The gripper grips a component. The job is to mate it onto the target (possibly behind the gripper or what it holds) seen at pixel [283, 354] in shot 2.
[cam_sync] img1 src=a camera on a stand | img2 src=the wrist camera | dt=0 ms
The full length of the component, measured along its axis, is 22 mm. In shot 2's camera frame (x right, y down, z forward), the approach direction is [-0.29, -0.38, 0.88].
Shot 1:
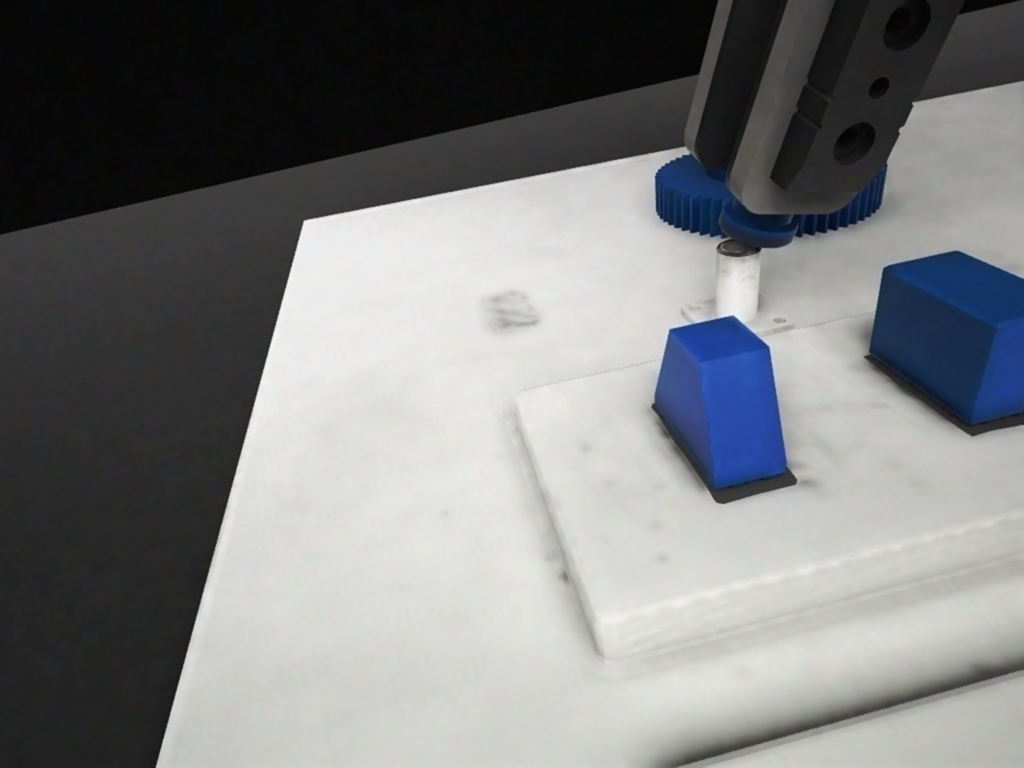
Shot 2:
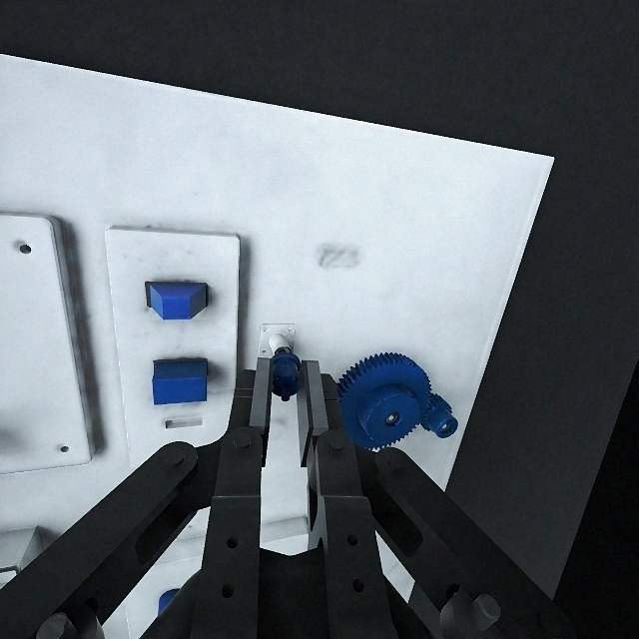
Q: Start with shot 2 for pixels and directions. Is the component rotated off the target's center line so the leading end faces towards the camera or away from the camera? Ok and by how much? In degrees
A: 7 degrees towards

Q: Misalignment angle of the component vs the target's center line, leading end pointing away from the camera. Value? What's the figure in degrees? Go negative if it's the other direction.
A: -7

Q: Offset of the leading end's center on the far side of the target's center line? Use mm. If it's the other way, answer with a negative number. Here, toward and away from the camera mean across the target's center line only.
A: +3.3

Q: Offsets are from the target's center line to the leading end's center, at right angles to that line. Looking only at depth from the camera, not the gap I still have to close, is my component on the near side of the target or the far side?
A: It's on the far side.

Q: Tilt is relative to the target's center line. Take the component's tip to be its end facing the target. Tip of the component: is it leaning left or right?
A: Right.

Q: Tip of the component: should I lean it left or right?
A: Left.
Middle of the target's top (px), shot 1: (738, 245)
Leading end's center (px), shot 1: (754, 231)
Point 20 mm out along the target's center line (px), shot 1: (743, 140)
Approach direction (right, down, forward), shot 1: [0.14, 0.84, 0.53]
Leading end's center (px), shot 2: (284, 363)
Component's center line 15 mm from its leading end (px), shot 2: (285, 387)
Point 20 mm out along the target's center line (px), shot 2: (293, 377)
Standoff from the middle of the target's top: 2.1 mm
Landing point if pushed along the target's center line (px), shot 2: (283, 361)
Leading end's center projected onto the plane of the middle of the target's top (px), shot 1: (754, 241)

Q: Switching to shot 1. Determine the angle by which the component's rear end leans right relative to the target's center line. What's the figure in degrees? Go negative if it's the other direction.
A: +15

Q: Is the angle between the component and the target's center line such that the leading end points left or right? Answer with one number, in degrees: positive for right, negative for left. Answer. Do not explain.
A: -15
